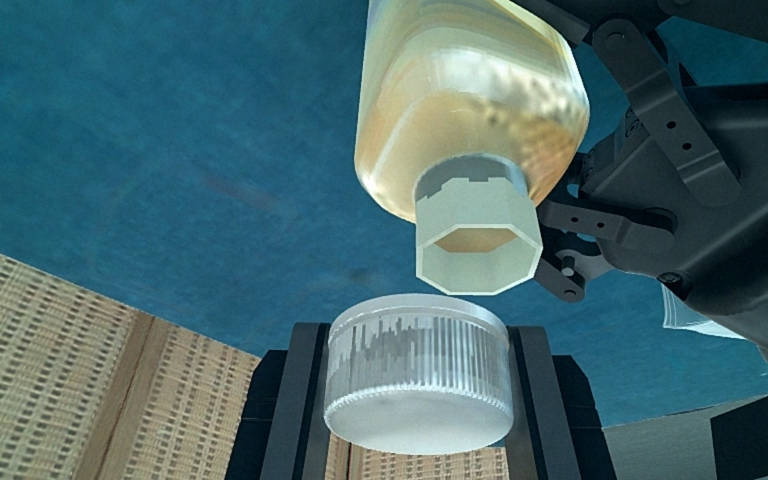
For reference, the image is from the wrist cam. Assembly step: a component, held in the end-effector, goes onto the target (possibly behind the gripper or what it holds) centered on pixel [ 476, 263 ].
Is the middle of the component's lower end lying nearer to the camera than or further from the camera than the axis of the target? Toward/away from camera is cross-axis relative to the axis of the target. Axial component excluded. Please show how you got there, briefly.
Leading end at (417, 341), target at (476, 263)
Gap along the axis ≈ 23.2 mm
Pushed straight on, it lands at (417, 251)
Its miss has a component of 14.2 px nearer to the camera
Scale that way ≈ 2.48 px/mm
Offset = 14.2 / 2.48 = 5.7 mm
=> nearer
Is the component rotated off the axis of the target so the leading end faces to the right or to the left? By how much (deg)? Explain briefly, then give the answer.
Leading end at (417, 341)
10 mm back along its center line: (417, 387)
If it were straight, that would be at (417, 387)
The difference has a component of 0.3 px to the left
At about 5.11 px/mm, that's 0.3 / 5.11 = 0.1 mm
Its back end leans asin(0.1 / 10) = 1° that way, so its leading end points to the right
=> right, 1°
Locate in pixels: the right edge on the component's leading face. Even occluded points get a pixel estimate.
(508, 339)
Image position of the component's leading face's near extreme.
(410, 292)
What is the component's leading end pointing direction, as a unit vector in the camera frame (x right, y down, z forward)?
[0.04, -0.78, 0.63]
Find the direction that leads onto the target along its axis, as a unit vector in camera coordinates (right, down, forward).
[0.04, -0.79, 0.62]
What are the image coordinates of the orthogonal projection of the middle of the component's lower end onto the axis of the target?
(484, 351)
